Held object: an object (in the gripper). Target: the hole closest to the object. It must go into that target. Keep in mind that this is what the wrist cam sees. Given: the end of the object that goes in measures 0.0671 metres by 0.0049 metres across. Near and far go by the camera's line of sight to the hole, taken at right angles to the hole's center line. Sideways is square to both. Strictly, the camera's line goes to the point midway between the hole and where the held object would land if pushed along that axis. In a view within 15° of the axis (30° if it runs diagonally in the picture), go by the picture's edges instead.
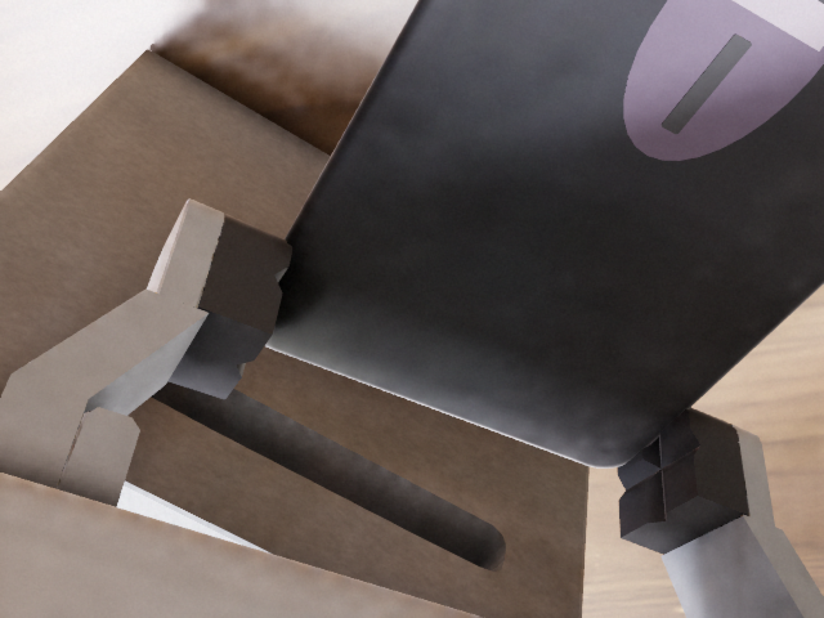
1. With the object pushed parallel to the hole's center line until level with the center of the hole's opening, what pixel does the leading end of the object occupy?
(369, 484)
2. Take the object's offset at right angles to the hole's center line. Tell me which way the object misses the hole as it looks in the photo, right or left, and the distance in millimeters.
Right, 8.4 millimeters
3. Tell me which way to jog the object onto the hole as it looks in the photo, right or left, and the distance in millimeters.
Left, 8.4 millimeters
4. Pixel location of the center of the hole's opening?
(324, 461)
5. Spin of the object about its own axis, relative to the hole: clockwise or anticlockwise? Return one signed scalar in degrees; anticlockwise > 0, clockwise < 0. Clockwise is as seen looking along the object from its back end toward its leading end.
11
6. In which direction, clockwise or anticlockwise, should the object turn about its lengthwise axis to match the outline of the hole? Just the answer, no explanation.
clockwise
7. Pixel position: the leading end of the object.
(438, 405)
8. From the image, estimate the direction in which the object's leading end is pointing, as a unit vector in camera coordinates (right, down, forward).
[-0.47, 0.66, 0.59]
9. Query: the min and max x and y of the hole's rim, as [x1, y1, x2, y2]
[125, 347, 505, 570]
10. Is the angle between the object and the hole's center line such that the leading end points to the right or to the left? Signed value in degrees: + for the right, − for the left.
1
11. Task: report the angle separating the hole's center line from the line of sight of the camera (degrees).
42
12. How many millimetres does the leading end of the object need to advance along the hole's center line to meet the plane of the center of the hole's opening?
23.5 mm
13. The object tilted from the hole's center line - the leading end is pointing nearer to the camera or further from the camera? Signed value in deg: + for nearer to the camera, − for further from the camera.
1
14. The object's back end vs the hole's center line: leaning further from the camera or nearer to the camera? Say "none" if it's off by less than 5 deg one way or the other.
none
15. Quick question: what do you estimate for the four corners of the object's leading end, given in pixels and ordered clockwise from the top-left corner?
(251, 326), (602, 457), (606, 476), (247, 345)
